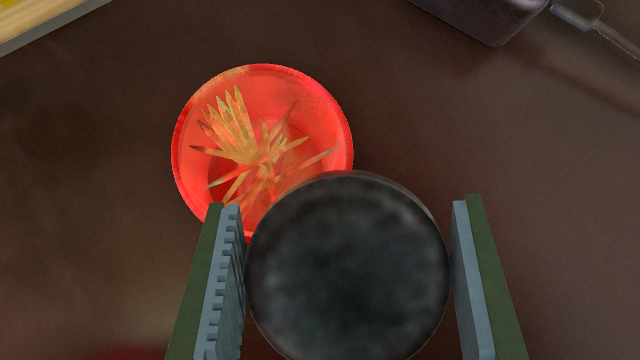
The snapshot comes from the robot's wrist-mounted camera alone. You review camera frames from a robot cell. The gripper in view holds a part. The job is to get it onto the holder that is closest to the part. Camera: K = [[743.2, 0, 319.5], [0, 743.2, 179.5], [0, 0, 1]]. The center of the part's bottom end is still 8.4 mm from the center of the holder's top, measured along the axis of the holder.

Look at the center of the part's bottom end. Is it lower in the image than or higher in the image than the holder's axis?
Lower
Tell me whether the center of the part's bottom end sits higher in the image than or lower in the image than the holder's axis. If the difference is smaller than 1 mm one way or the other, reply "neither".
Lower
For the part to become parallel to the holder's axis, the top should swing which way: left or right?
Right
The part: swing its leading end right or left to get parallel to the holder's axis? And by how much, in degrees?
Left, 6°
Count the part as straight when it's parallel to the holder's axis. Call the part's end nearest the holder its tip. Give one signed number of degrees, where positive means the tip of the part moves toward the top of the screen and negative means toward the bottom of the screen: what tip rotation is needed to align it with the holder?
-14
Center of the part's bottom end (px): (347, 267)
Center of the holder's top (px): (262, 152)
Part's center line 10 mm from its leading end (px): (346, 278)
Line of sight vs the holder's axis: 8°
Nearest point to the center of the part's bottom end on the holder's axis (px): (262, 148)
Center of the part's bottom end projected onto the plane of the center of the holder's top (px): (344, 267)
